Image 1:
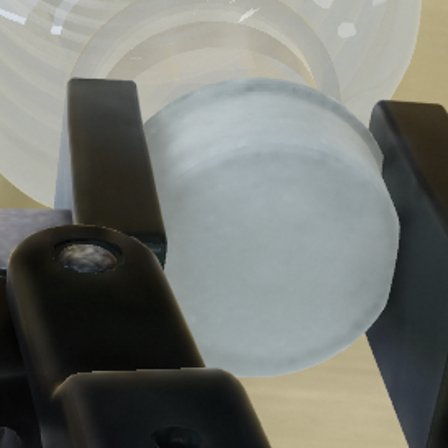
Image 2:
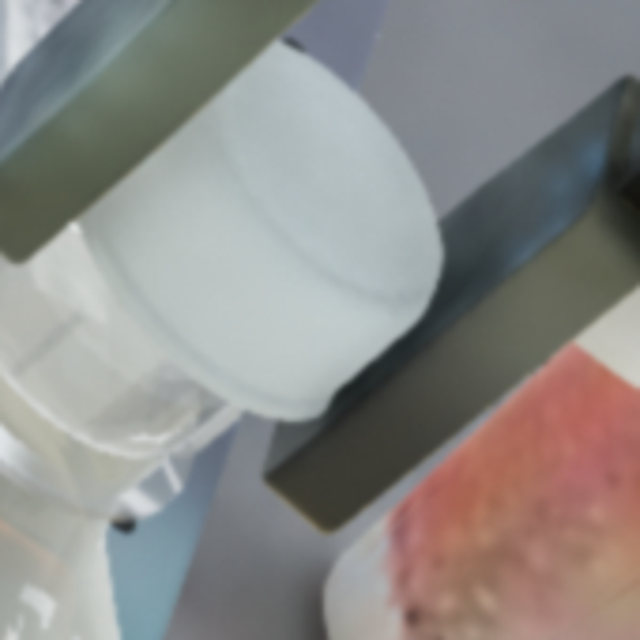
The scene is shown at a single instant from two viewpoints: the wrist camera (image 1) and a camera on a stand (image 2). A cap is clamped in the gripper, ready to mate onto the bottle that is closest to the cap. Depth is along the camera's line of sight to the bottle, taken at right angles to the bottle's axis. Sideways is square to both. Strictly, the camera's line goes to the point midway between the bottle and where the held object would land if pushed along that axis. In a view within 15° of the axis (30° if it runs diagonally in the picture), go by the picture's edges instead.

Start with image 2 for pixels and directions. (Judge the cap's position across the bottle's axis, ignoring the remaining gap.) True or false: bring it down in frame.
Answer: False
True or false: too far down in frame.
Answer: True
